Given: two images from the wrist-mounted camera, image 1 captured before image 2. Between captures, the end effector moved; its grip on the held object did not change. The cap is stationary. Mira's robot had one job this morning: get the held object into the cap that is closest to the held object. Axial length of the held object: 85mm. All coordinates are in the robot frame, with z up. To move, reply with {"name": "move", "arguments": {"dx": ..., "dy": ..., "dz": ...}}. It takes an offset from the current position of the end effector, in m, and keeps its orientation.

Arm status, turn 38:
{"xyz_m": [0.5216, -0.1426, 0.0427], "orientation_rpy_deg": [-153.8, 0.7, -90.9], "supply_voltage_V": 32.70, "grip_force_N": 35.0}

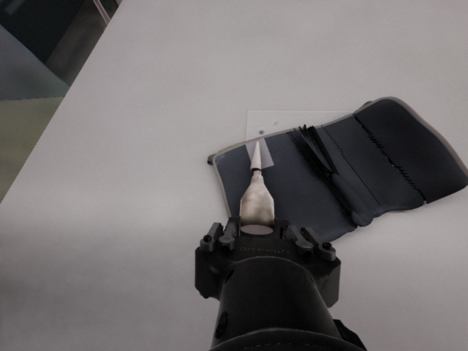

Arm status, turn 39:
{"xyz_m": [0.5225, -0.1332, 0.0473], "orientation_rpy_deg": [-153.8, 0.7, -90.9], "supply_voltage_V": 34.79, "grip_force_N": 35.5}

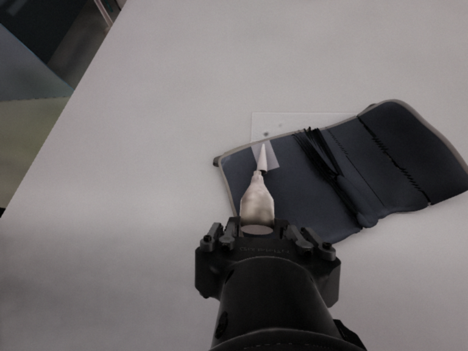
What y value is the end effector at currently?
-0.1332
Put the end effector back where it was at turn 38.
{"name": "move", "arguments": {"dx": -0.0009, "dy": -0.0094, "dz": -0.0046}}
